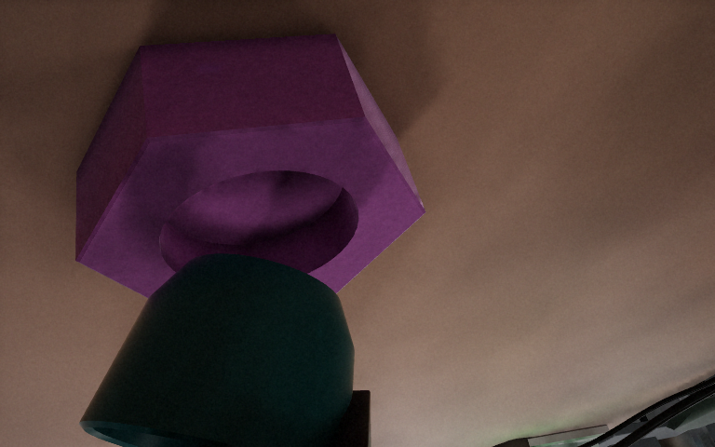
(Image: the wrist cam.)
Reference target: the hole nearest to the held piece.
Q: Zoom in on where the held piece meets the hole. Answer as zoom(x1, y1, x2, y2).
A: zoom(50, 47, 450, 447)
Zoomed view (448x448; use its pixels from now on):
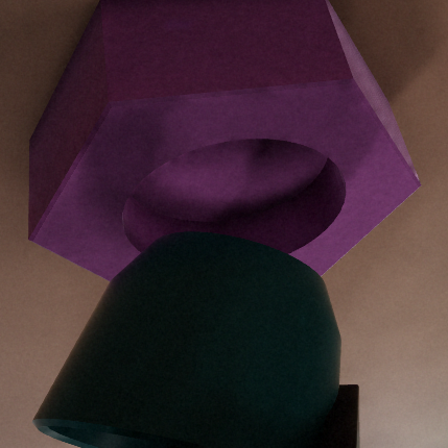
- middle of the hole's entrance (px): (238, 212)
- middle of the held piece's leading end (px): (239, 273)
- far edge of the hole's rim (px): (248, 266)
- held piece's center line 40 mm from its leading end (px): (191, 440)
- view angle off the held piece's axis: 70°
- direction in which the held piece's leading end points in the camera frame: [0.19, -0.86, 0.47]
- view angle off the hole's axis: 56°
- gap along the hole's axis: 18.2 mm
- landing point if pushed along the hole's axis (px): (227, 213)
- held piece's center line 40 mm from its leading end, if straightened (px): (269, 433)

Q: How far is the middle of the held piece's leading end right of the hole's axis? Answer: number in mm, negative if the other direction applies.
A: -2.8

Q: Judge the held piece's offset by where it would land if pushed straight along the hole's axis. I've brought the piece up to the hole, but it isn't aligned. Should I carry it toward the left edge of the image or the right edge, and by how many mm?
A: The right edge, 2.8 mm

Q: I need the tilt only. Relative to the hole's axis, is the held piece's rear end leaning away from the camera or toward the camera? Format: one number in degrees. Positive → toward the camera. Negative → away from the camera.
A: -7

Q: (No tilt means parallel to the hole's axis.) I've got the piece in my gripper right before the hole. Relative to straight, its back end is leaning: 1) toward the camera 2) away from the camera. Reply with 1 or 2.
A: 2

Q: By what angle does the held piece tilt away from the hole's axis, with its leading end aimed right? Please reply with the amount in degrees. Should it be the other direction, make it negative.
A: 25

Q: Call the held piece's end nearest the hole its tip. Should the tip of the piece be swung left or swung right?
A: It should be swung left.
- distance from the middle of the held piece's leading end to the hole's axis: 2.8 mm
